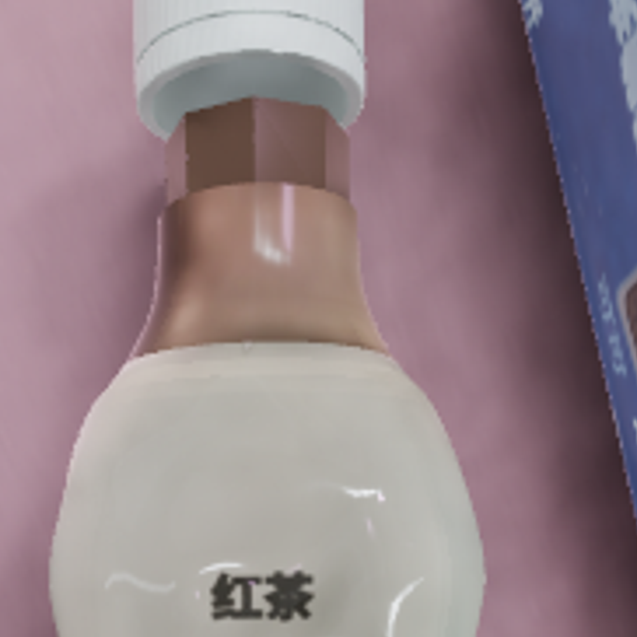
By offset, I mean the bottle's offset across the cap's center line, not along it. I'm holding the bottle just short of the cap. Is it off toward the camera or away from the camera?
It's off away from the camera.
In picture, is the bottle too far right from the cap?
Yes
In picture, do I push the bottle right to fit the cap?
No
